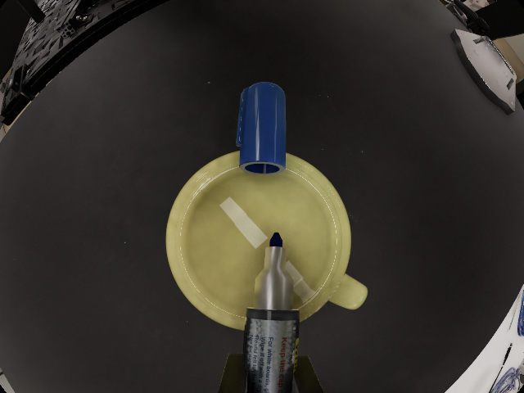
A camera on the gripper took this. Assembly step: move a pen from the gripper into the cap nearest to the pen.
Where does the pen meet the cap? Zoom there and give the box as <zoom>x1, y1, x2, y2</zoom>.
<zoom>170, 140, 370, 340</zoom>
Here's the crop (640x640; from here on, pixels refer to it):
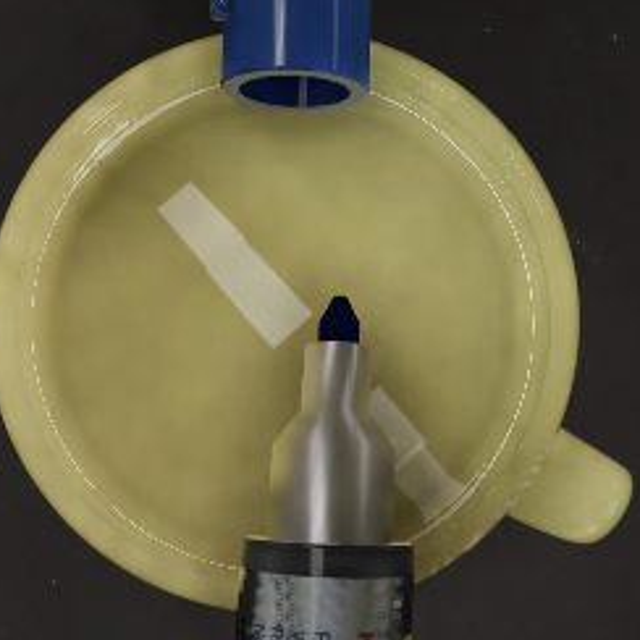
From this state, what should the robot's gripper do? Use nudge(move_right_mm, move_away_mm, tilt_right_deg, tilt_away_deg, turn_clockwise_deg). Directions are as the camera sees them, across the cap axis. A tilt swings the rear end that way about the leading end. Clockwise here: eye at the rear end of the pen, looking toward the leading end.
nudge(-6.1, -0.1, 1, 18, 0)
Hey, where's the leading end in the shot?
(340, 295)
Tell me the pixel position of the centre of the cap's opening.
(294, 92)
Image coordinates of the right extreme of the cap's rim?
(350, 94)
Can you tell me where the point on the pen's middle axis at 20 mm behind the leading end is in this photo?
(332, 473)
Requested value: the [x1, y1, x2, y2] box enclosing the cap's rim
[239, 75, 350, 107]
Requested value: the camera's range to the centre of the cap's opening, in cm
8.4 cm
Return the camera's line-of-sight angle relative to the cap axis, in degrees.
74 degrees
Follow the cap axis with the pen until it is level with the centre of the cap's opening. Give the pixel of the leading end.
(345, 94)
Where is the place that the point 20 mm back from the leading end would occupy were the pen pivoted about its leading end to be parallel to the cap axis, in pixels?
(333, 468)
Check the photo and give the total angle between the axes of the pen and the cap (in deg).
18 degrees
